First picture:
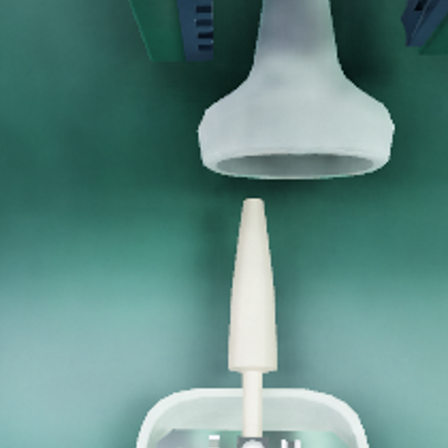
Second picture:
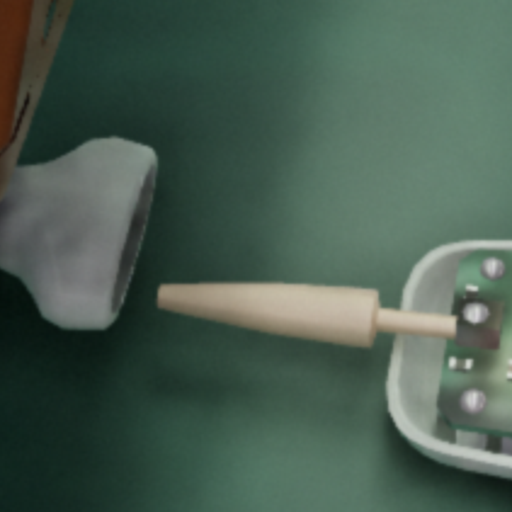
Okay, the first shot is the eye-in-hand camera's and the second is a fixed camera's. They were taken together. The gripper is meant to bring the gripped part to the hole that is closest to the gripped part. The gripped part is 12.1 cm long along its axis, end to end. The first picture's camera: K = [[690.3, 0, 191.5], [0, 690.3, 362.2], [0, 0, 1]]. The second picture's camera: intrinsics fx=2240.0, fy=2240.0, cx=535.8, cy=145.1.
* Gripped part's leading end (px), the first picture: [253, 201]
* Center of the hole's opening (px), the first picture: [294, 164]
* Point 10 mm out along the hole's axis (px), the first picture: [294, 234]
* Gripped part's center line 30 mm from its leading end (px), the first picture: [252, 408]
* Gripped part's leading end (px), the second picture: [159, 296]
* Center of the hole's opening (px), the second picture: [132, 237]
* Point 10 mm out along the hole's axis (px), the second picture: [219, 251]
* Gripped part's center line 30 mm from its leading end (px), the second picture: [422, 324]
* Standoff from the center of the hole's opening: 4 mm
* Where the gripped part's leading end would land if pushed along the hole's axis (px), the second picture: [121, 289]
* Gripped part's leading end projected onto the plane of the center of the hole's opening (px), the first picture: [253, 171]
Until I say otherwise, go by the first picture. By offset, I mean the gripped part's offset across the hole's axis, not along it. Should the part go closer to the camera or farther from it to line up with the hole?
Closer
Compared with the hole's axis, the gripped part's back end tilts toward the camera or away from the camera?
Toward
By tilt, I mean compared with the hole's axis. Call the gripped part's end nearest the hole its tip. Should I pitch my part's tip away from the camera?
No.
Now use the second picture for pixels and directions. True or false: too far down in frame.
True
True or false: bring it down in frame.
False
